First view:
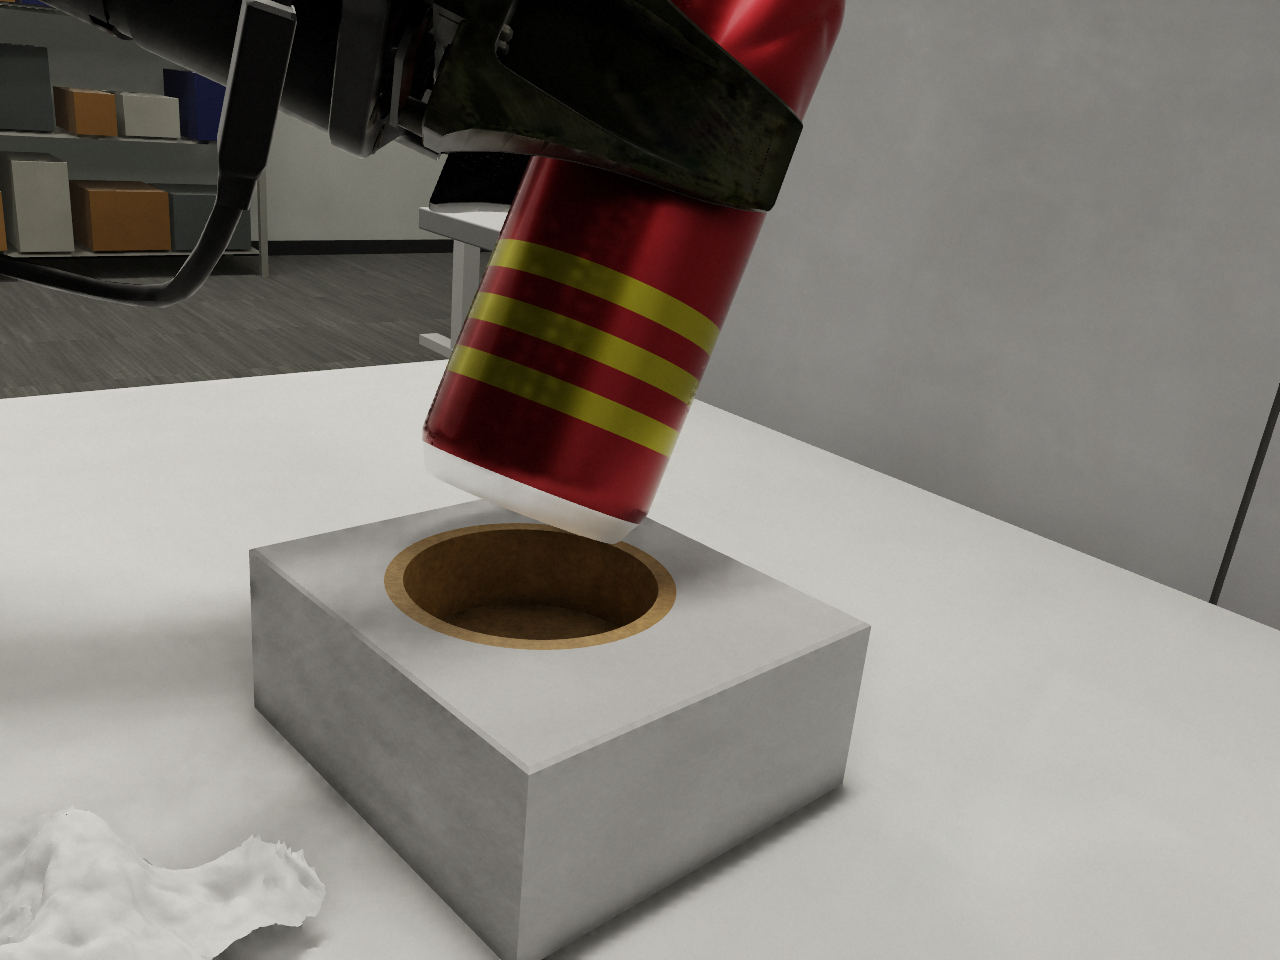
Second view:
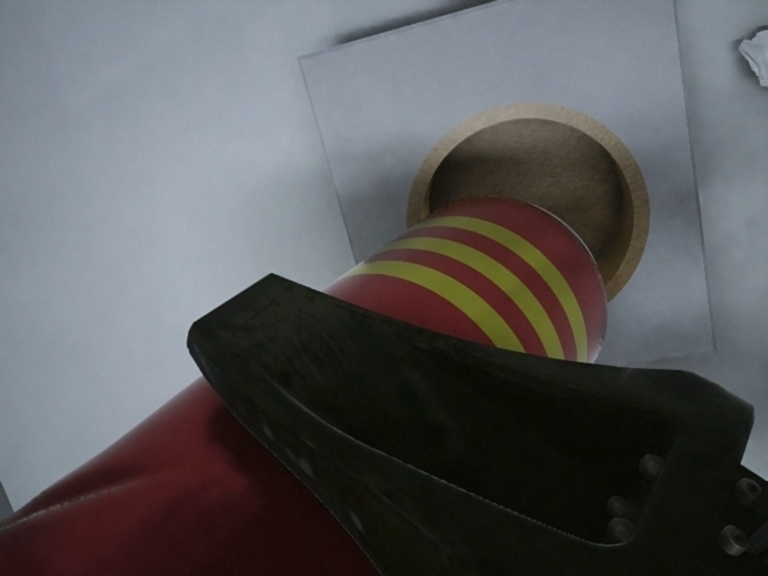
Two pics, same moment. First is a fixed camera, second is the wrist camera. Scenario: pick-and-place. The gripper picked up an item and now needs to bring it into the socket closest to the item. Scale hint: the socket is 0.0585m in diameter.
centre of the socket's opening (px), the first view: (532, 578)
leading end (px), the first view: (521, 507)
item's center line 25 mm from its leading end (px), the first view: (560, 410)
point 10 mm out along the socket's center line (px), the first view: (534, 538)
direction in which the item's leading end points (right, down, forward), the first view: [-0.37, 0.93, -0.01]
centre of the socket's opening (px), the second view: (524, 224)
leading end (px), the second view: (514, 283)
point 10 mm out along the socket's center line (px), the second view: (525, 234)
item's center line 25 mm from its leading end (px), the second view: (471, 326)
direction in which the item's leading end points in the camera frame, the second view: [0.55, -0.43, 0.71]
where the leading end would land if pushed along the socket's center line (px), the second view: (514, 268)
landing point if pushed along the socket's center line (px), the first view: (518, 555)

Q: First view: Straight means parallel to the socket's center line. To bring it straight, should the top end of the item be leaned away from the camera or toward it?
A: Lean it 18 degrees toward the camera.

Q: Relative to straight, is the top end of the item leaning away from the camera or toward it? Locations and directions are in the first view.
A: It leans 18 degrees away from the camera.

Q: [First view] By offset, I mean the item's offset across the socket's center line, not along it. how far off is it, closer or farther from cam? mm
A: farther, 12.9 mm

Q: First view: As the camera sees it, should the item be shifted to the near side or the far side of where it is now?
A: the near side

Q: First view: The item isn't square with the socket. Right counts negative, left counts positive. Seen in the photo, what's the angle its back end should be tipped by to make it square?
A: 18°

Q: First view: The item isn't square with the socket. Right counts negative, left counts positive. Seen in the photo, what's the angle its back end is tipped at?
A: -18°
